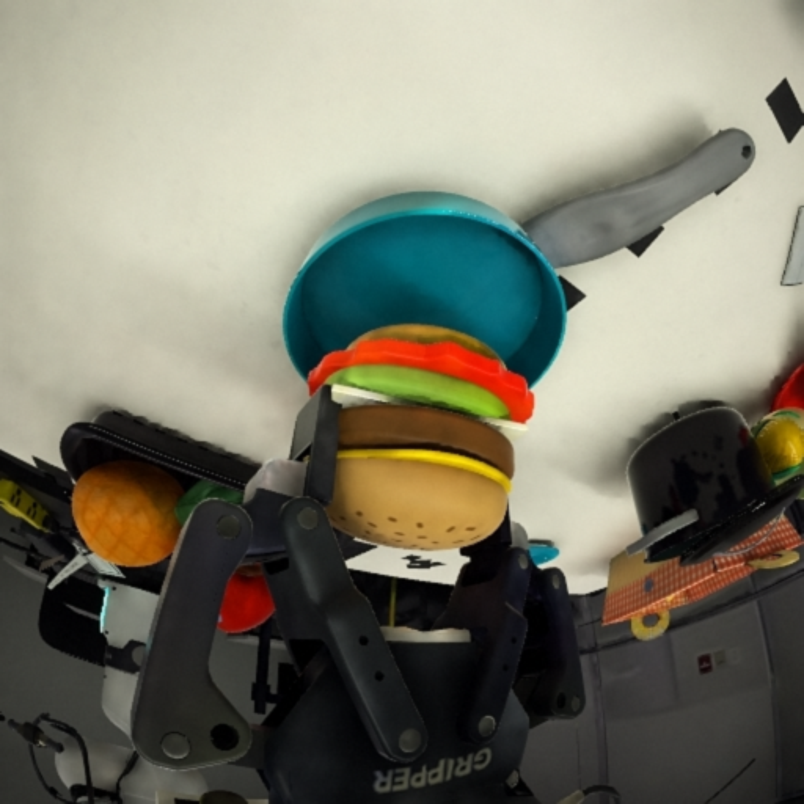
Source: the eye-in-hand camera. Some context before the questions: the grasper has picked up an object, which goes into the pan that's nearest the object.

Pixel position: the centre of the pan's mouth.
[426, 343]
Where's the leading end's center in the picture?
[425, 369]
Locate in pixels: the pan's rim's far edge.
[432, 425]
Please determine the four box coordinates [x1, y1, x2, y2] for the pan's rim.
[287, 215, 562, 425]
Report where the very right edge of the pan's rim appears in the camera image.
[561, 335]
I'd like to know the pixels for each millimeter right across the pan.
2.5
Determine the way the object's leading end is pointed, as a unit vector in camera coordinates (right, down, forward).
[0.13, -0.90, 0.42]
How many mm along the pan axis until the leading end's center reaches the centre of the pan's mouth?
14.5 mm
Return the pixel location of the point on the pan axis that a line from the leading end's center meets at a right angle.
[428, 369]
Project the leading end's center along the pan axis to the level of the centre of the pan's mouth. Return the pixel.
[423, 343]
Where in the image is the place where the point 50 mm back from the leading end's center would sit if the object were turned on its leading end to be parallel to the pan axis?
[432, 491]
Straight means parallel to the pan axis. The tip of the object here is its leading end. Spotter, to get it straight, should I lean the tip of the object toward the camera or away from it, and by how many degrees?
Away from the camera, 13°
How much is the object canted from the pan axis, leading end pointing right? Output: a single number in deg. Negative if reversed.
9
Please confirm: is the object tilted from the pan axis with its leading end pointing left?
no
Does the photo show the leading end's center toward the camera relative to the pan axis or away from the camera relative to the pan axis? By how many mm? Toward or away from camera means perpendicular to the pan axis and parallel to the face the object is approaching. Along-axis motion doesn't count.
toward, 0.1 mm
